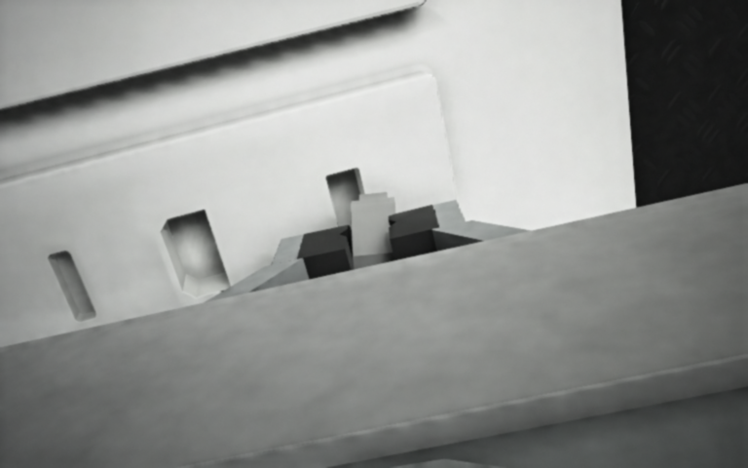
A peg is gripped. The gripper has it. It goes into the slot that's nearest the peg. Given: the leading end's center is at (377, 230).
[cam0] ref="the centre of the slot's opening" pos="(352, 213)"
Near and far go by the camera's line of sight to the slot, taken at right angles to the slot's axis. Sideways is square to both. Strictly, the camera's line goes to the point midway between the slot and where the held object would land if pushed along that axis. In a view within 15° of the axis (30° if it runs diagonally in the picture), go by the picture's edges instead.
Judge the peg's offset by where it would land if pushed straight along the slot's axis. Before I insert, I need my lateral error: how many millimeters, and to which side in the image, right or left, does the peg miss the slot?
3 mm, right

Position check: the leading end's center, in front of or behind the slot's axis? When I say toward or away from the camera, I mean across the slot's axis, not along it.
behind

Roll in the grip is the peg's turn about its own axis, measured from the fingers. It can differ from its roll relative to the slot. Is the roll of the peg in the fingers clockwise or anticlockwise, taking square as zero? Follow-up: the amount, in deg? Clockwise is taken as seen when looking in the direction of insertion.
8° clockwise

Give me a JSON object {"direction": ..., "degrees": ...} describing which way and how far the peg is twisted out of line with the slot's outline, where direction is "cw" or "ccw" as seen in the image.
{"direction": "cw", "degrees": 7}

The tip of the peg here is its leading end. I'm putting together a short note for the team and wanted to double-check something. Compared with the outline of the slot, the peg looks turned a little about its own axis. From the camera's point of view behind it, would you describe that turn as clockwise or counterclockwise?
Clockwise

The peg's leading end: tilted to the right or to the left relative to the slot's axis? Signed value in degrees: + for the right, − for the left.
10

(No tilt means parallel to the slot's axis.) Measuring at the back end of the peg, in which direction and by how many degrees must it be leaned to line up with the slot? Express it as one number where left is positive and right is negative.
-10°
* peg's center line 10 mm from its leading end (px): (377, 246)
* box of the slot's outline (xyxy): [325, 167, 377, 257]
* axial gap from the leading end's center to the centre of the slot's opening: 3 mm
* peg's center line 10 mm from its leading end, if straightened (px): (386, 245)
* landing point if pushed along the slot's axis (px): (374, 225)
